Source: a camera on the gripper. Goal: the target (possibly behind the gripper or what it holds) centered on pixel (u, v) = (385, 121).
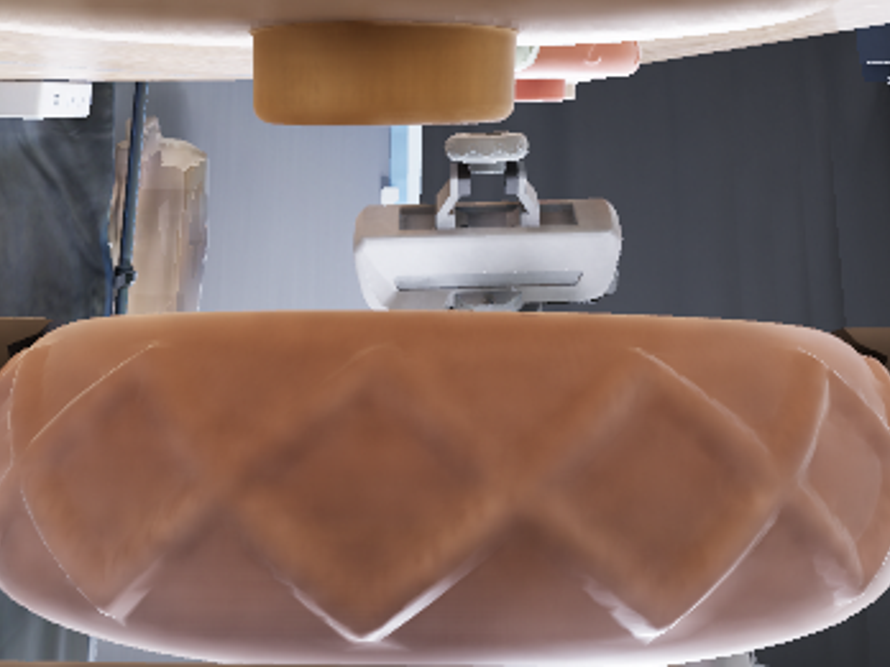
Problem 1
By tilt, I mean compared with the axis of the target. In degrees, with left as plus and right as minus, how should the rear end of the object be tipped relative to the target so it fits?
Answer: -2°

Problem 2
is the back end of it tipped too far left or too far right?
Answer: left

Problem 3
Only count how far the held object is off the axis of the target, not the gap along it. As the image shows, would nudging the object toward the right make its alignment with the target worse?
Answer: Yes

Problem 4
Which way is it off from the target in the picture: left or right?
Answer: Right

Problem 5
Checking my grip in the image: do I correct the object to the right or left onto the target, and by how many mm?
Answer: Left, 6 mm

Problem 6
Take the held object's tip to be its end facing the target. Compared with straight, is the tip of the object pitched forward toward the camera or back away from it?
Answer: The tip is pitched back away from the camera.
